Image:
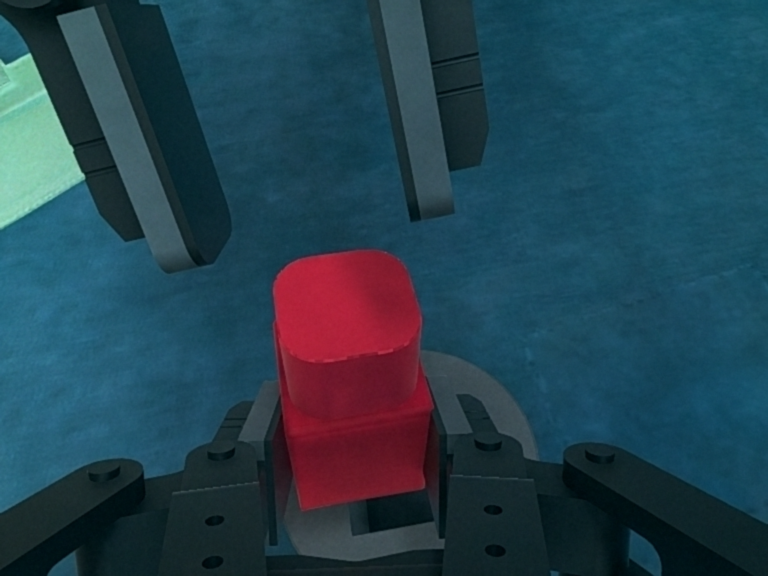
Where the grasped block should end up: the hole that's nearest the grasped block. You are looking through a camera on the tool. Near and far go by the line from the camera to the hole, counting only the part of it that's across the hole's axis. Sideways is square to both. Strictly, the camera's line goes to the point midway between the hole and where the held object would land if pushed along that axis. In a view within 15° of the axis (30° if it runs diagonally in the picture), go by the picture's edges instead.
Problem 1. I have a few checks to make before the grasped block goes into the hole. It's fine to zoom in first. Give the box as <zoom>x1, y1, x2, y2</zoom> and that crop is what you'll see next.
<zoom>130, 226, 480, 576</zoom>
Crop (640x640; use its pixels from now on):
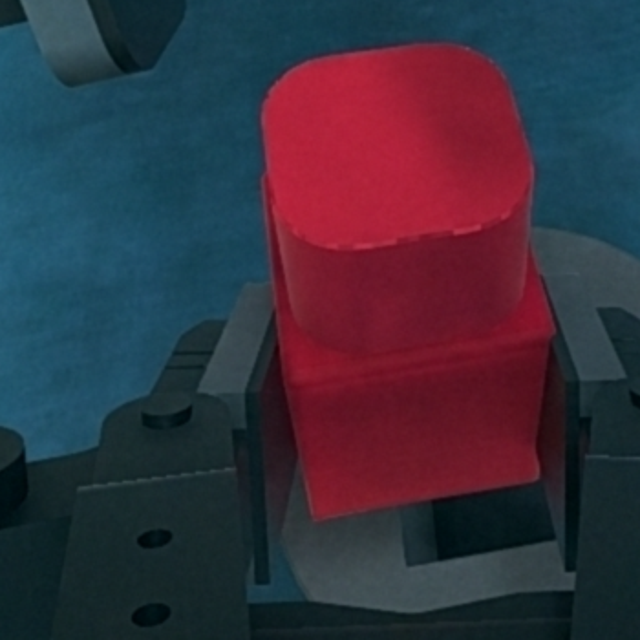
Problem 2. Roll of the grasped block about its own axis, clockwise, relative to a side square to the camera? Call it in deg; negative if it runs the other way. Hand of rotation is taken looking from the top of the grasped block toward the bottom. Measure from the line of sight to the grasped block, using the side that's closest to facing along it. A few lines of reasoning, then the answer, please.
Across its bottom, its midline runs from x=300, y=418 to x=515, y=380
Square to the camera, that would run from x=299, y=406 to x=517, y=392
So it's rolled about 7° counterclockwise
Final answer: -7
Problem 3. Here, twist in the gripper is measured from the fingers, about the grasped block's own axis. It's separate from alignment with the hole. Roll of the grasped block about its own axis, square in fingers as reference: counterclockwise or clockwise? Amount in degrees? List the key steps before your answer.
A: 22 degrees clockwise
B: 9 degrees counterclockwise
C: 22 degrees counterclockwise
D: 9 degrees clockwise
Across its bottom, its midline runs from x=300, y=418 to x=515, y=380
Square in the fingers, that would run from x=300, y=403 to x=517, y=395
So it's rolled about 9° counterclockwise
Final answer: B
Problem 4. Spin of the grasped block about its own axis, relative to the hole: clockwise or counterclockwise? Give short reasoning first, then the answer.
Across its bottom, its midline runs from x=300, y=418 to x=515, y=380
Matched to the hole, that would run from x=299, y=410 to x=516, y=388
So it's rolled about 4° counterclockwise
Final answer: counterclockwise
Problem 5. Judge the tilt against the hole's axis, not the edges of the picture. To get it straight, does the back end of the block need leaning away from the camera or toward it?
Toward the camera
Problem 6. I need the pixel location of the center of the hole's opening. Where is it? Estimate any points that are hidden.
x=502, y=434
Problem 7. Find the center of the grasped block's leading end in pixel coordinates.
x=409, y=399
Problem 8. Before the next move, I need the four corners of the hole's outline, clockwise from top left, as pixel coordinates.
x=385, y=354, x=590, y=314, x=634, y=525, x=405, y=567
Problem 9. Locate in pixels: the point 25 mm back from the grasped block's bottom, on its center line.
x=404, y=303
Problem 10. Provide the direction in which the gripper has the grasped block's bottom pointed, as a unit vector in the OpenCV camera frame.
[-0.01, 0.67, 0.74]
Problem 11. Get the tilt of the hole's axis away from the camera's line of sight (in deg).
22
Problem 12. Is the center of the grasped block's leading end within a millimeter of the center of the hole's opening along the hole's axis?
no
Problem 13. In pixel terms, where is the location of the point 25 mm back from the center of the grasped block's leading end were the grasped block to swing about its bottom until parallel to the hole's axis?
x=368, y=325
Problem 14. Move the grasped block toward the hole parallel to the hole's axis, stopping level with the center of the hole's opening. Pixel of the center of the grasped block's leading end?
x=433, y=444
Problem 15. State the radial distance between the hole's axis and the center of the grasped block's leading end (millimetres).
11.0
